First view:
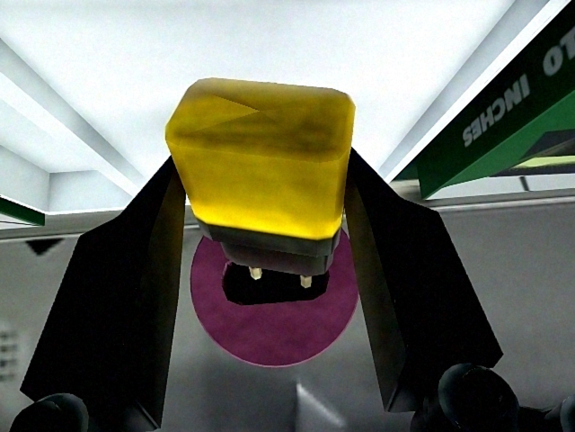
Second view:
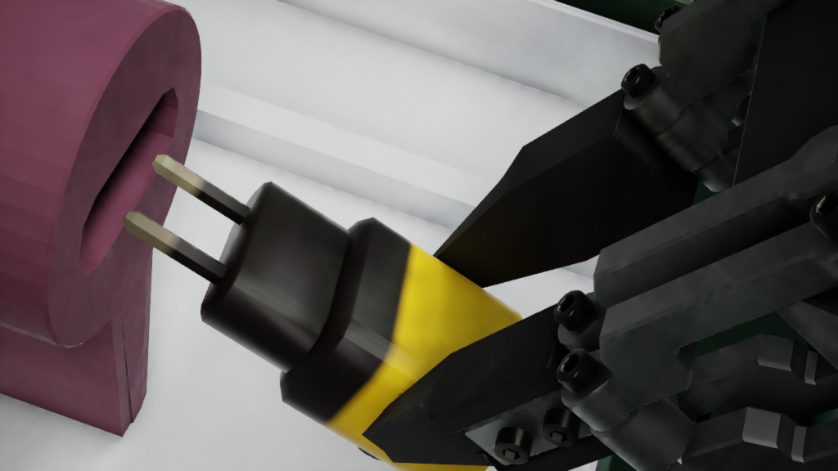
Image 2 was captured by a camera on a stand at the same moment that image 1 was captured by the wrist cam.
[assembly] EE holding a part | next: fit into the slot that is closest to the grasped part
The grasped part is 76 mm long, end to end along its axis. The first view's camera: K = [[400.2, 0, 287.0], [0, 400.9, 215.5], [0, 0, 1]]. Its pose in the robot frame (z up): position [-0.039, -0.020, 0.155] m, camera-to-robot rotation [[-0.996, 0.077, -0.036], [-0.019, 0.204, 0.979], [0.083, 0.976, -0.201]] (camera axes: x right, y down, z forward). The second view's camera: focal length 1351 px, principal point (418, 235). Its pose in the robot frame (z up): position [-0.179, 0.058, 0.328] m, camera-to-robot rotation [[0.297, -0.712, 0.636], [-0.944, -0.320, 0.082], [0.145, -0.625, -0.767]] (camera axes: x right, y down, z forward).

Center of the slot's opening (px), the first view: (275, 277)
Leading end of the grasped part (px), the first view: (281, 280)
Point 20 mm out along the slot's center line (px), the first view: (274, 274)
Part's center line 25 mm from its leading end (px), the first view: (276, 243)
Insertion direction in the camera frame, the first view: [-0.02, 0.20, 0.98]
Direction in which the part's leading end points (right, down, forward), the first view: [0.05, 0.59, 0.81]
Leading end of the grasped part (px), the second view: (140, 186)
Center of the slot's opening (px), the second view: (131, 179)
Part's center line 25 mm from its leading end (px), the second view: (262, 263)
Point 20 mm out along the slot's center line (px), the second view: (239, 216)
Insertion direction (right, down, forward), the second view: [-0.94, -0.32, 0.08]
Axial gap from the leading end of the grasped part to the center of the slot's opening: 2.6 mm
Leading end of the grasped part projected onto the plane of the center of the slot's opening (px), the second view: (126, 181)
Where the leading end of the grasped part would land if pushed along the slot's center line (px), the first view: (281, 281)
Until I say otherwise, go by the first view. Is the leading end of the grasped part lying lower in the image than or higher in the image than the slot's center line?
Lower
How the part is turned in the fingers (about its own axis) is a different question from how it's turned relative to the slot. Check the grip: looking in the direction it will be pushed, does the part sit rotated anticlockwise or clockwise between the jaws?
It sits rotated clockwise between the jaws.
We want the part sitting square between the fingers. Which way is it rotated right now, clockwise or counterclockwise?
Right now it's rotated clockwise, by 16°.
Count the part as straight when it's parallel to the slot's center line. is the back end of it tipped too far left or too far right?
left
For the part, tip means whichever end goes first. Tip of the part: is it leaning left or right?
Right.
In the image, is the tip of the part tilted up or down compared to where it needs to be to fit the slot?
down
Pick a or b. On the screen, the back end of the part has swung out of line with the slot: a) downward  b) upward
b
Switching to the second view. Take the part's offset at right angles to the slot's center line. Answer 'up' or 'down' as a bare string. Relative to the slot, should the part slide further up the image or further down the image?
up
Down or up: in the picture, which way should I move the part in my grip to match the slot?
up
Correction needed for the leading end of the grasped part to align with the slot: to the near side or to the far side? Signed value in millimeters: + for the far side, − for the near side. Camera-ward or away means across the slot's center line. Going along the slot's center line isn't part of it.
2.4
